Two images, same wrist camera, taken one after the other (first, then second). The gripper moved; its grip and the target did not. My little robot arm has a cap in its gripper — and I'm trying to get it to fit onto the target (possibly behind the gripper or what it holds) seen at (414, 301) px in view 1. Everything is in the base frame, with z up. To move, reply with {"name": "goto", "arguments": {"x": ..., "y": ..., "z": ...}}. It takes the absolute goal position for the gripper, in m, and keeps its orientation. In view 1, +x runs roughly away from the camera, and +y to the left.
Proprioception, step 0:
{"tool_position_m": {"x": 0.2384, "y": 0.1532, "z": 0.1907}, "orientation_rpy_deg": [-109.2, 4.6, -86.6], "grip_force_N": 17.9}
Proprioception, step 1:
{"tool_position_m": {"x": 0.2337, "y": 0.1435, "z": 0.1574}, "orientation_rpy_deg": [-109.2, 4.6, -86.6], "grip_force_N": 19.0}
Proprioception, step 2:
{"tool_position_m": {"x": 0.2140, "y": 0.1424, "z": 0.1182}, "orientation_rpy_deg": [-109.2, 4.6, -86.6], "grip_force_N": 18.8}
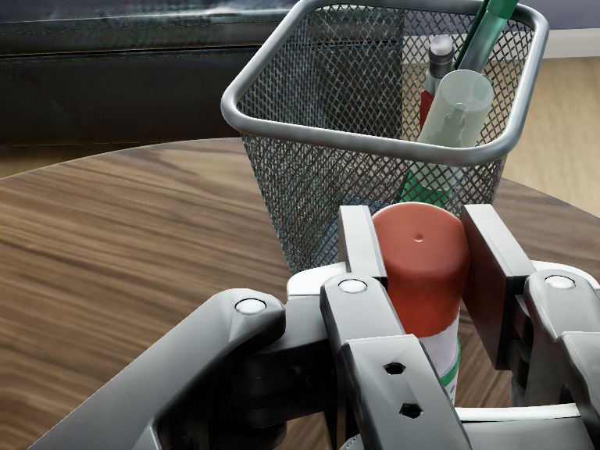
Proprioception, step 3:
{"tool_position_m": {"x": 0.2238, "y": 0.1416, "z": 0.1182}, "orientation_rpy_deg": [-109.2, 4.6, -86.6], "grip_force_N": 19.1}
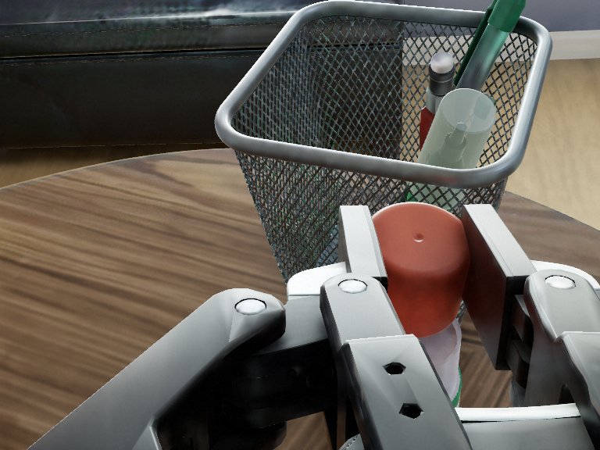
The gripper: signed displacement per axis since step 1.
{"x": -0.0099, "y": -0.0019, "z": -0.0392}
